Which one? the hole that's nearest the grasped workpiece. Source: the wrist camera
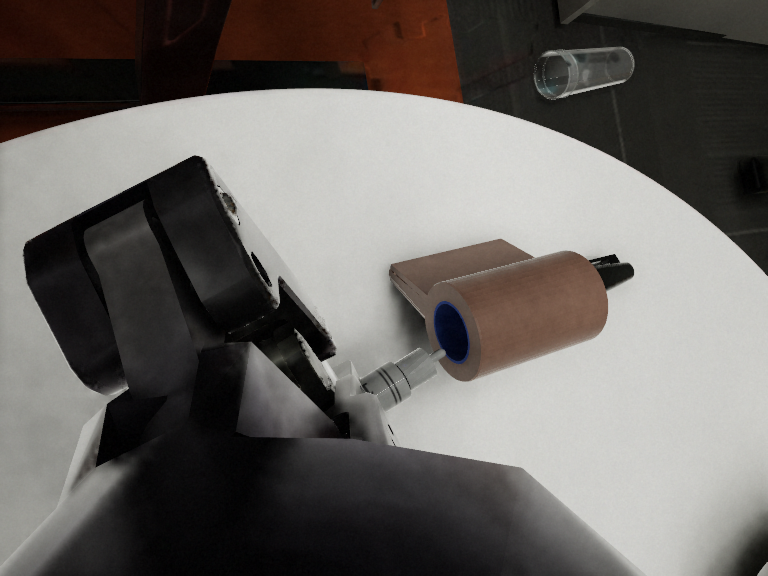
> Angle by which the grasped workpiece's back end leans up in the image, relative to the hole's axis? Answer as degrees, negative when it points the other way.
-14

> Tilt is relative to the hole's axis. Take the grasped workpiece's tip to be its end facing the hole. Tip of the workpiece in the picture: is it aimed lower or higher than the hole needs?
higher

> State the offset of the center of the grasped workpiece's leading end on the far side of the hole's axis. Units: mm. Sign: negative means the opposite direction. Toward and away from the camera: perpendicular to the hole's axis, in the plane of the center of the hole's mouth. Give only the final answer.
-0.2

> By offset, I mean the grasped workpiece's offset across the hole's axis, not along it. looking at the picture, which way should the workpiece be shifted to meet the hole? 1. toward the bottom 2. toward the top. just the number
2

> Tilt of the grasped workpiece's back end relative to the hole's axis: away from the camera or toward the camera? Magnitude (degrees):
Away, 8°

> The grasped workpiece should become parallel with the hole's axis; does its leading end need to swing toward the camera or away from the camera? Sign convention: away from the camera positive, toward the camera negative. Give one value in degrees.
8
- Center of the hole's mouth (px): (450,332)
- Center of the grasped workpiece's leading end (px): (445,350)
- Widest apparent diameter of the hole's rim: 59 px
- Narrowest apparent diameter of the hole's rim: 29 px
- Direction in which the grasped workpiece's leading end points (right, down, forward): [0.83, -0.47, 0.30]
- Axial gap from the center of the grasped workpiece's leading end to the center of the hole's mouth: 3.9 mm
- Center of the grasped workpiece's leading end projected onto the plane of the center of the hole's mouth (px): (455,347)
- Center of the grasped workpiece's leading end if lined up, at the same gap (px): (439,335)
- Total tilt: 16°
